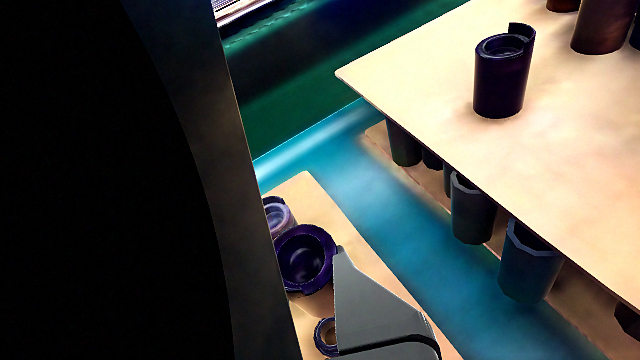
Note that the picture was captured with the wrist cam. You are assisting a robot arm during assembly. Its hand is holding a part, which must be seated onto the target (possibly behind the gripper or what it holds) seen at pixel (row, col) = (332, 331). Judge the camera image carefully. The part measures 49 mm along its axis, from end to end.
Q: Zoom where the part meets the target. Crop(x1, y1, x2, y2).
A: crop(240, 180, 420, 360)
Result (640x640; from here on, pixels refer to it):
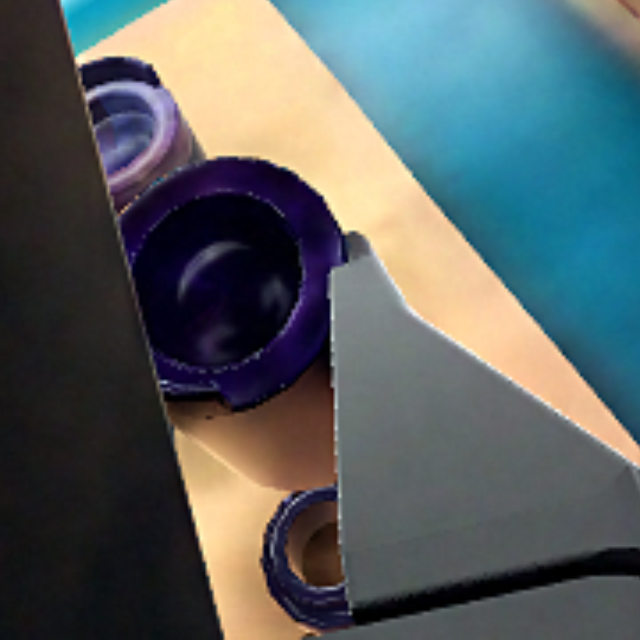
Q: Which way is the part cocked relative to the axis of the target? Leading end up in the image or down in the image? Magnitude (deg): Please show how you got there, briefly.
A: Leading end at [298, 378]
30 mm back along its center line: [244, 313]
If it were straight, that would be at [232, 274]
The difference has a component of 38.7 px down in the image
At about 7.29 px/mm, that's 38.7 / 7.29 = 5.3 mm
Its rear end leans asin(5.3 / 30) = 10° that way, so its leading end points up in the image
Answer: up, 10°
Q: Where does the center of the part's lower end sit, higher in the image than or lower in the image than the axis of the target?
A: higher
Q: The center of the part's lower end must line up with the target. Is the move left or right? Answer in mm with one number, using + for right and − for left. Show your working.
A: Leading end at [298, 378], target at [324, 542]
Gap along the axis ≈ 51.5 mm
Pushed straight on, it lands at [380, 507]
Its miss has a component of 57.4 px right
Scale that way ≈ 5.65 px/mm
Offset = 57.4 / 5.65 = 10.2 mm
Answer: -10.2
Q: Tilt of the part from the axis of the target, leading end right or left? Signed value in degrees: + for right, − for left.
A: -3
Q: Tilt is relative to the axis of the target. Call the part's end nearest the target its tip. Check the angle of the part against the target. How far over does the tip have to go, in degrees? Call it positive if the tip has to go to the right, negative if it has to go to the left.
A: +3°
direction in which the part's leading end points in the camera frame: [0.23, 0.53, 0.82]
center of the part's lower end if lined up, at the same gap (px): [229, 420]
